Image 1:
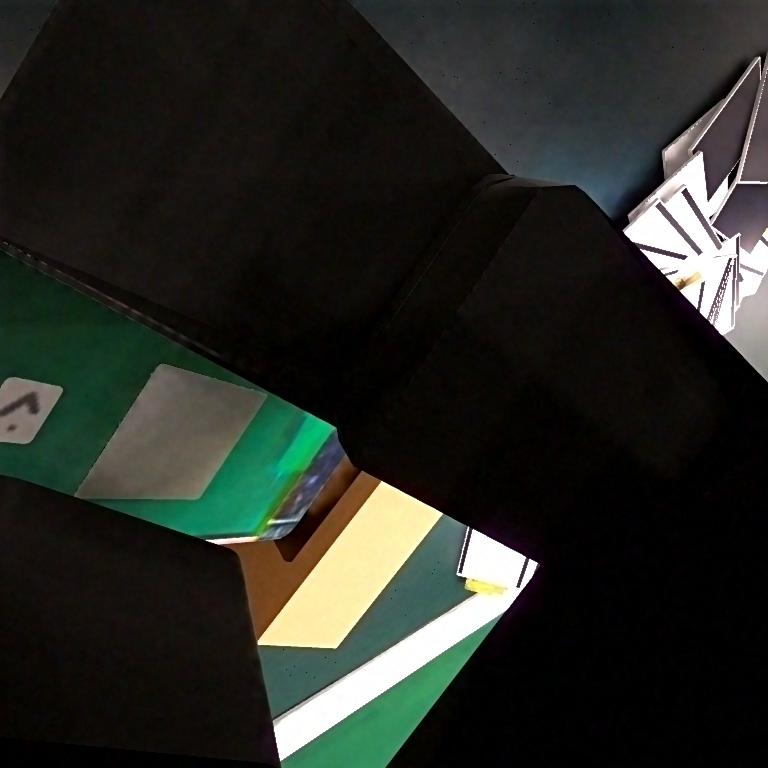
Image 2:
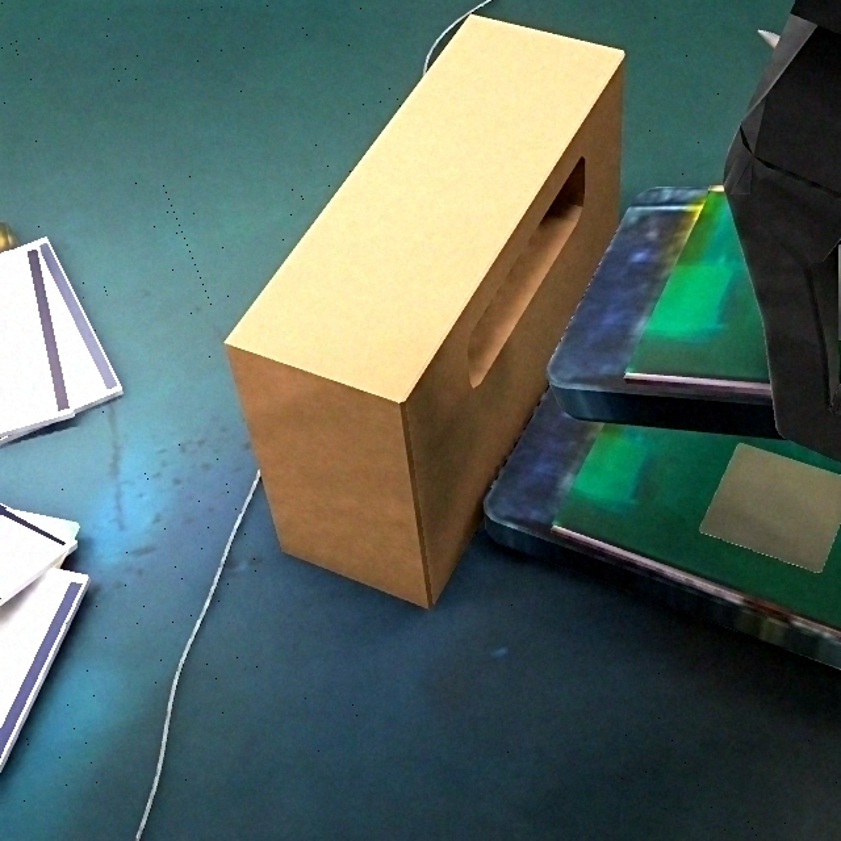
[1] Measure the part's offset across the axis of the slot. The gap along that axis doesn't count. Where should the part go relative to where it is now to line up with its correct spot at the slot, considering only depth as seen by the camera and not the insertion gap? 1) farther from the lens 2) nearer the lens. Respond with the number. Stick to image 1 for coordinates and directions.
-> 1
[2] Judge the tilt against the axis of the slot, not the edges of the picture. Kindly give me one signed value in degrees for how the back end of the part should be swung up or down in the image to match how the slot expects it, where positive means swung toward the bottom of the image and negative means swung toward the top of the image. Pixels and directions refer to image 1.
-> -8°
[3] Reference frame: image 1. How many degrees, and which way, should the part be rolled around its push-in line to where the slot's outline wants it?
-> 2° clockwise.
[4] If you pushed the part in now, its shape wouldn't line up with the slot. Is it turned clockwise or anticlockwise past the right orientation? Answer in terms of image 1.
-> It's turned anticlockwise past it.
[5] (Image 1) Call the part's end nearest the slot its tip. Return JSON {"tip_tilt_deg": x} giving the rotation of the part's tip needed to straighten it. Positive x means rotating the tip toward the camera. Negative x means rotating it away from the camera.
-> {"tip_tilt_deg": 16}
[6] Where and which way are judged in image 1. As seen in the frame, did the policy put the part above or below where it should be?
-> Above
